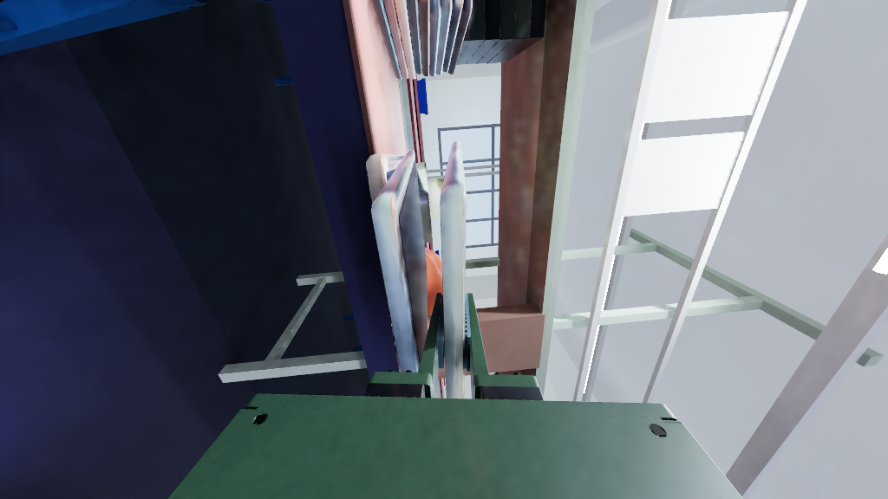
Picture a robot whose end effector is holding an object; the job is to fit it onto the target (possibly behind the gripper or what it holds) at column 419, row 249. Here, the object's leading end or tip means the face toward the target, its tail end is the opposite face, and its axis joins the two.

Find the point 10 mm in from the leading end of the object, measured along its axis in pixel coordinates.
(460, 244)
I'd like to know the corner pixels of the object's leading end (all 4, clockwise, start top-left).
(452, 142), (453, 257), (447, 443), (439, 194)
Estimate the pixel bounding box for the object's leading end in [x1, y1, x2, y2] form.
[439, 142, 453, 443]
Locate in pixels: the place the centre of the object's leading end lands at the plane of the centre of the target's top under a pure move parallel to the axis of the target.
(419, 247)
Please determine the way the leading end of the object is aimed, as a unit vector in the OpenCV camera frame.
[-1.00, 0.00, 0.05]
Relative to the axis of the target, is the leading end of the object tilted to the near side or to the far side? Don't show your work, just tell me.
far side
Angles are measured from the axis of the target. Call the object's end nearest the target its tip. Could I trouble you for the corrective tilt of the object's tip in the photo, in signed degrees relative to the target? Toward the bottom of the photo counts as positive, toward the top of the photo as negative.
+5°
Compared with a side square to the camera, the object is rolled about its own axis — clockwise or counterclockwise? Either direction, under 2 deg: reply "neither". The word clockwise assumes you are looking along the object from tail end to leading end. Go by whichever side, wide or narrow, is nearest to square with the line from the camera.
counterclockwise
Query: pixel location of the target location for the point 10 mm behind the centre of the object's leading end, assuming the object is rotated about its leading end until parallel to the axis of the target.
(460, 243)
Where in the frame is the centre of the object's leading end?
(450, 244)
